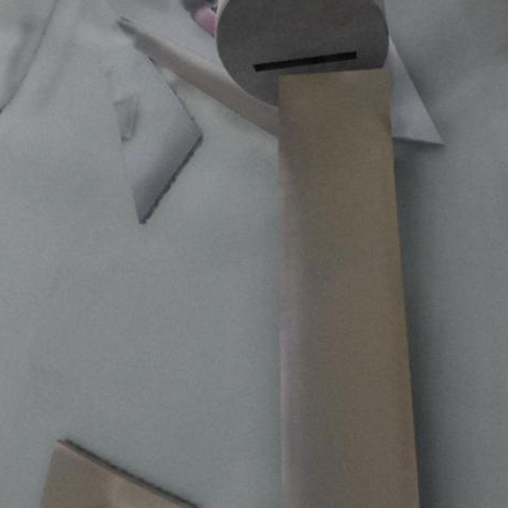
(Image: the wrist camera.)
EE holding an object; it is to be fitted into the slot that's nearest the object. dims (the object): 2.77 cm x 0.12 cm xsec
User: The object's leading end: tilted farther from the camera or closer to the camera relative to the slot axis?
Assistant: Closer
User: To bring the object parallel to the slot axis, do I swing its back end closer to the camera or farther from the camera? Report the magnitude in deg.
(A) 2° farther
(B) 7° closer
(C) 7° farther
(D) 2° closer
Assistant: B
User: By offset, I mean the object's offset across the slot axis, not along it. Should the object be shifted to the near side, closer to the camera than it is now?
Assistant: No
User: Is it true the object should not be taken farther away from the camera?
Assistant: No
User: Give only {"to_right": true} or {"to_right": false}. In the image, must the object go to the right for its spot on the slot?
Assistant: {"to_right": false}
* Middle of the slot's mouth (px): (304, 61)
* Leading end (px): (332, 71)
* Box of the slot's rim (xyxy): [252, 51, 357, 71]
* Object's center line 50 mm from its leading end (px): (341, 278)
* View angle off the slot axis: 45°
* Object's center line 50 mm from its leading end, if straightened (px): (343, 281)
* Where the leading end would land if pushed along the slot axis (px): (331, 47)
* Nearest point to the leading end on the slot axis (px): (304, 85)
